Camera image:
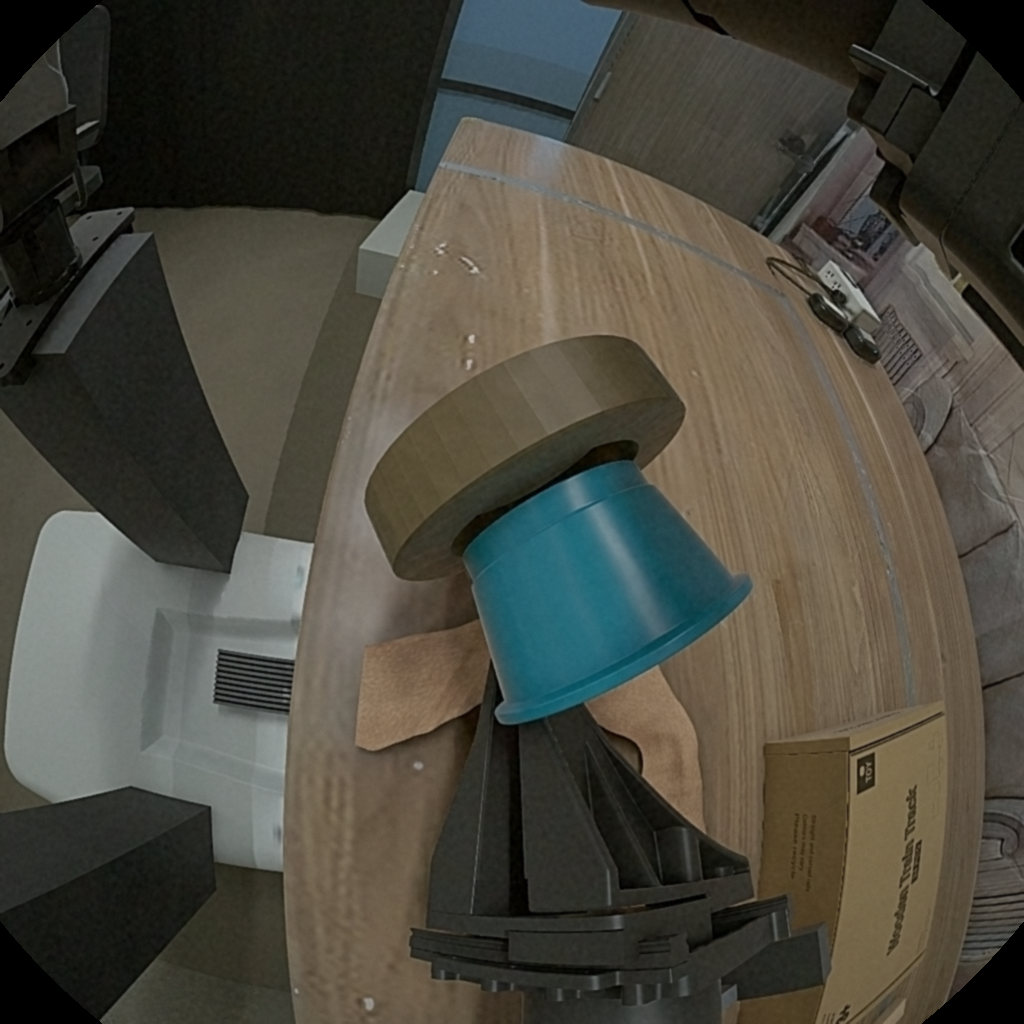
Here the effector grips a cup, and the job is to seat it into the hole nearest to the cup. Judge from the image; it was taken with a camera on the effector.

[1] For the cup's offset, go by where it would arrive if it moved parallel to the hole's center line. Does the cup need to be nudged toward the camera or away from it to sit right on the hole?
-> Away from it
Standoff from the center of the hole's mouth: 0.45 cm
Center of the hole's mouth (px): [547, 503]
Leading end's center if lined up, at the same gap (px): [555, 516]
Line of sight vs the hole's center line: 77 degrees
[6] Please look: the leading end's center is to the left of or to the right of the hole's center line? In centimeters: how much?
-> Left, 0.08 cm
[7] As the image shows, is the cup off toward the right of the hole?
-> No
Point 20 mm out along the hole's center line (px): [582, 564]
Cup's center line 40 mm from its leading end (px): [622, 645]
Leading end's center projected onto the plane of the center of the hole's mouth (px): [544, 502]
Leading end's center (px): [551, 516]
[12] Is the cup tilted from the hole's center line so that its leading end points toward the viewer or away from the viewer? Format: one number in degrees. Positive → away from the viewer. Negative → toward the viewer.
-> 1
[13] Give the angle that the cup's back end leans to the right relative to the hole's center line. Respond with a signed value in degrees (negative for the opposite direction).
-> -1
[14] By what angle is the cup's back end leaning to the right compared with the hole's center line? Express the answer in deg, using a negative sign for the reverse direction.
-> -1
